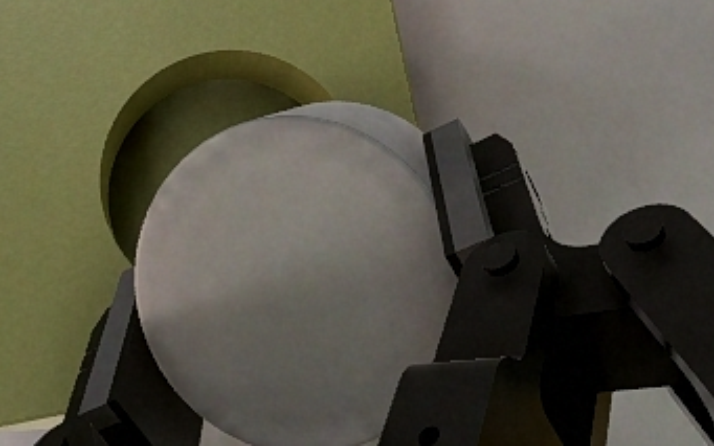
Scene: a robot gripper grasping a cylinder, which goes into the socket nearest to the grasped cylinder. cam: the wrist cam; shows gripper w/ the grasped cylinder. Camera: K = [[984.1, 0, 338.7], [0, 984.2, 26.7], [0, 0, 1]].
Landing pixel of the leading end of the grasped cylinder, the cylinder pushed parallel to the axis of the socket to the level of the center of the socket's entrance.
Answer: [330, 247]
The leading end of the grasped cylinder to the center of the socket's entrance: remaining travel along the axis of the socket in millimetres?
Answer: Hard to tell when looking along the axis: about 0 to 18 mm. A look from the side would settle it.
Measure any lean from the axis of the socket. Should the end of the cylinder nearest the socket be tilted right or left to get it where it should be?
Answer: left
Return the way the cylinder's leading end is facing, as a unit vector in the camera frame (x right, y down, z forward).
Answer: [0.21, 0.01, 0.98]
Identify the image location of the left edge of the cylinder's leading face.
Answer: [208, 226]
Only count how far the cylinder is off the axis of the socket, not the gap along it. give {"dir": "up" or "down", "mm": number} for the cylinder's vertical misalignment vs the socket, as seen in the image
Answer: {"dir": "down", "mm": 15.0}
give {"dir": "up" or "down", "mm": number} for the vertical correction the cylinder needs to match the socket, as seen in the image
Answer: {"dir": "up", "mm": 15.0}
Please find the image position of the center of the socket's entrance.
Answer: [232, 173]
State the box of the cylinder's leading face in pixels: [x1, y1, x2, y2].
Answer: [209, 101, 478, 377]
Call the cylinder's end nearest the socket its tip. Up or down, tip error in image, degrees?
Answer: Up 19°
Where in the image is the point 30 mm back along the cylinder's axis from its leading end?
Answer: [302, 275]
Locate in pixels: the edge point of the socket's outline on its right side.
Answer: [361, 176]
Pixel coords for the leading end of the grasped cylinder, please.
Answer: [339, 239]
